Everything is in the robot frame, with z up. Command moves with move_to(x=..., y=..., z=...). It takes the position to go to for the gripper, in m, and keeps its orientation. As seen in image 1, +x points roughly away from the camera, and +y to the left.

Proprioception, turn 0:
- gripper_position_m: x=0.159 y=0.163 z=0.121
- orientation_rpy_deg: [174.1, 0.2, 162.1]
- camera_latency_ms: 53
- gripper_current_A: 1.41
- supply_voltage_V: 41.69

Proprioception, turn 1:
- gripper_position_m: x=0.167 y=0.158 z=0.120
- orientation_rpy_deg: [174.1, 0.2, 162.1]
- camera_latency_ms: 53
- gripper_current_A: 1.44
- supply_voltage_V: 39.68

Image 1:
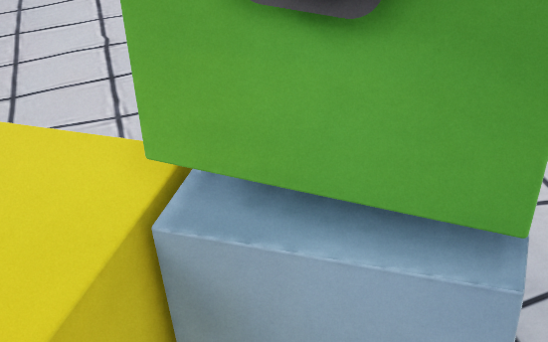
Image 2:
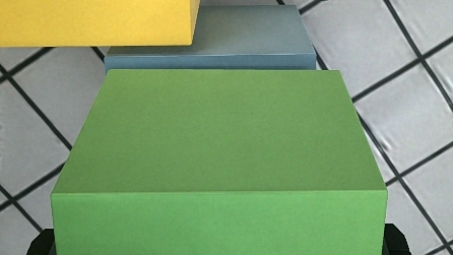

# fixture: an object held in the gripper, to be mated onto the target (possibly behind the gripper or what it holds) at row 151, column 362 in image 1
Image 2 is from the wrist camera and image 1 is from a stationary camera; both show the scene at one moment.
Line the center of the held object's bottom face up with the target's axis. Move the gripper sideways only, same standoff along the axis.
move_to(x=0.163, y=0.159, z=0.120)
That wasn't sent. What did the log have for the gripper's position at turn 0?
x=0.159 y=0.163 z=0.121
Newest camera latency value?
53 ms
